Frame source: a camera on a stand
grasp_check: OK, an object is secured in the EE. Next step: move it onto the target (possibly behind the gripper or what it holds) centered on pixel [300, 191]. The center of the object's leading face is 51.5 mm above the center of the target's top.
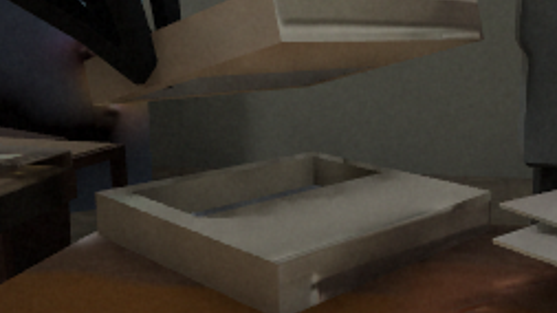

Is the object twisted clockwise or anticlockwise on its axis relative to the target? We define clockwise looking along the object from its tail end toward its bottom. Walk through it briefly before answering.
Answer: Across its bottom, its midline runs from [173, 78] to [387, 65]
Matched to the target, that would run from [168, 80] to [392, 64]
So it's rolled about 3° anticlockwise
Answer: anticlockwise
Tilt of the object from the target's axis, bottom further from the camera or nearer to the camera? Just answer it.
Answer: nearer
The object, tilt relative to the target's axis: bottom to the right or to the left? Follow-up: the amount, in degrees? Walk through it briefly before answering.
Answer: Bottom at [298, 71]
10 mm back along its center line: [294, 48]
If it were straight, that would be at [298, 47]
The difference has a component of 4.2 px to the left
At about 2.38 px/mm, that's 4.2 / 2.38 = 1.8 mm
Its tail end leans asin(1.8 / 10) = 10° that way, so its bottom points to the right
Answer: 10° right
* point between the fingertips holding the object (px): [161, 77]
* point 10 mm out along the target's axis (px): [300, 169]
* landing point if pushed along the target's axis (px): [300, 186]
